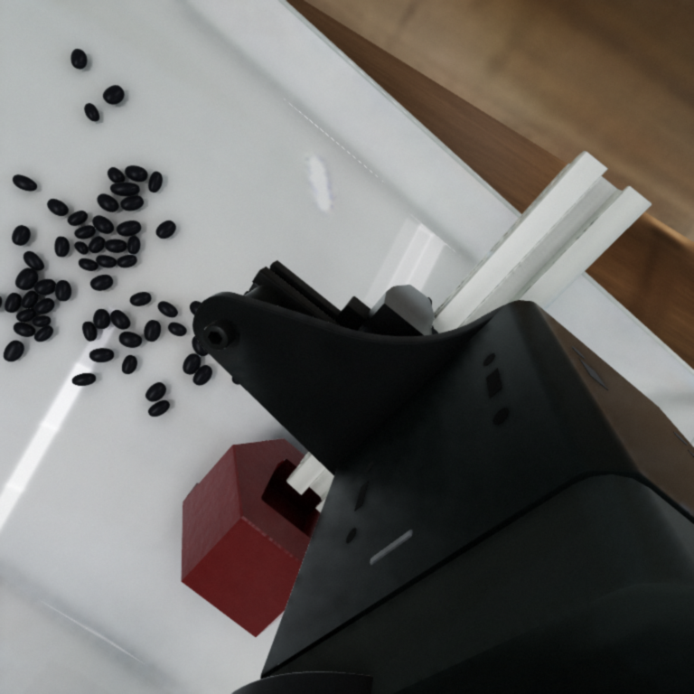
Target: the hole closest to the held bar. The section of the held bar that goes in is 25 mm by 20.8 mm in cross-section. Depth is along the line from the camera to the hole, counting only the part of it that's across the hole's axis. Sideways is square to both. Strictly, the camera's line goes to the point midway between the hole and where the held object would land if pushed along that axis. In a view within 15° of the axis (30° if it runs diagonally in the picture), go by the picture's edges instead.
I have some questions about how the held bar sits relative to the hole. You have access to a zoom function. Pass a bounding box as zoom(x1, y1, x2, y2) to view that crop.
zoom(210, 400, 380, 570)
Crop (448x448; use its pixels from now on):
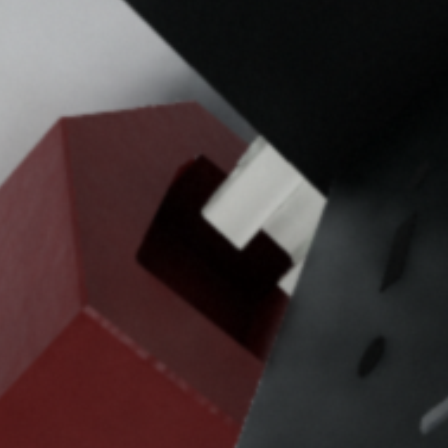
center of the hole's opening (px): [233, 252]
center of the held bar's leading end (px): [289, 221]
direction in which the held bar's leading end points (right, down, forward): [-0.61, 0.73, 0.31]
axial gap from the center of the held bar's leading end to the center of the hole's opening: 8 mm
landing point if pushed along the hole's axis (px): [252, 259]
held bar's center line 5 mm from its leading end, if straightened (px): [313, 197]
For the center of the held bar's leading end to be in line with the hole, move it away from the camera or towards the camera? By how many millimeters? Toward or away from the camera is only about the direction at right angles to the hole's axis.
towards, 2 mm
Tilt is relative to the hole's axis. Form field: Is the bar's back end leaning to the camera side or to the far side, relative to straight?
The back end leans 5.2° to the camera side.
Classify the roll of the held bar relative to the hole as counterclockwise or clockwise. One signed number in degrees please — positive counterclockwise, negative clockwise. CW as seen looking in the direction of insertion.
-8.4
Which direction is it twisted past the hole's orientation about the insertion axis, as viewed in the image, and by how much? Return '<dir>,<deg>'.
clockwise,8.4
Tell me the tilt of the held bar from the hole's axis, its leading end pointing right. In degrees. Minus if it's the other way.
0.8
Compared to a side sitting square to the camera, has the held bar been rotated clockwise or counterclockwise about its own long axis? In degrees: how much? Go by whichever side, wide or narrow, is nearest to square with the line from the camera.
counterclockwise, 7.4 degrees
